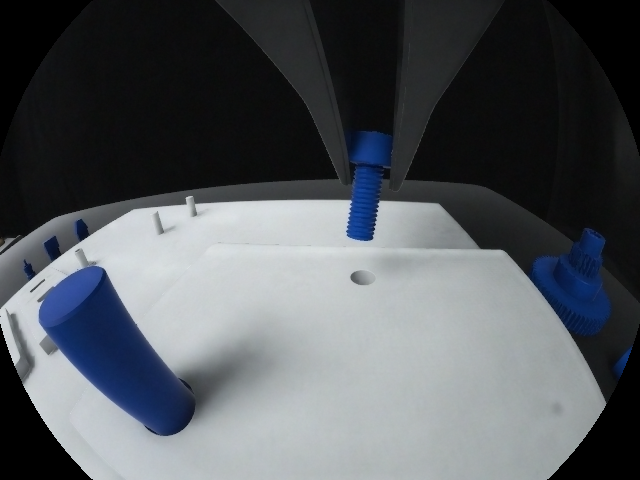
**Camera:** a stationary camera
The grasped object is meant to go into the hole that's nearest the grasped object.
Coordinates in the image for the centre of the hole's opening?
(363, 277)

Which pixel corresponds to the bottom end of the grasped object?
(359, 236)

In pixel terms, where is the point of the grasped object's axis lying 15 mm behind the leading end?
(367, 183)

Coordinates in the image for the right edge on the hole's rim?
(375, 277)

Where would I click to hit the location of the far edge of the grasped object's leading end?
(359, 233)

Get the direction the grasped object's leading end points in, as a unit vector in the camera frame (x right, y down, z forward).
[-0.11, 0.95, 0.29]

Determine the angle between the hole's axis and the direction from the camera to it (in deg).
53

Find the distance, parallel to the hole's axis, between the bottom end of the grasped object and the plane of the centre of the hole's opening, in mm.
20 mm

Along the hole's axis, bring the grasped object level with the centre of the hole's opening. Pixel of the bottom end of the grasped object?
(356, 291)

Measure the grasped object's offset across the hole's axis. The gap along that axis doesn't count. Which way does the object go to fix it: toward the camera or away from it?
Away from the camera, 9 mm.

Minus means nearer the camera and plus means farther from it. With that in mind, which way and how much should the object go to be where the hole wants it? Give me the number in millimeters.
+9 mm

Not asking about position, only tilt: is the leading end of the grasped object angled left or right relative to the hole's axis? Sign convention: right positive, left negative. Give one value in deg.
-7

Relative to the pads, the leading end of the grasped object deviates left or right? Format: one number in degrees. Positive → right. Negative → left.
-3

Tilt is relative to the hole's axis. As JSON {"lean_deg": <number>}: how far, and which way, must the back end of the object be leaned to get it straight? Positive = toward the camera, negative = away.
{"lean_deg": 12}

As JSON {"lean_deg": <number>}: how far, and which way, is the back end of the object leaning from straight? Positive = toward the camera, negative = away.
{"lean_deg": -12}
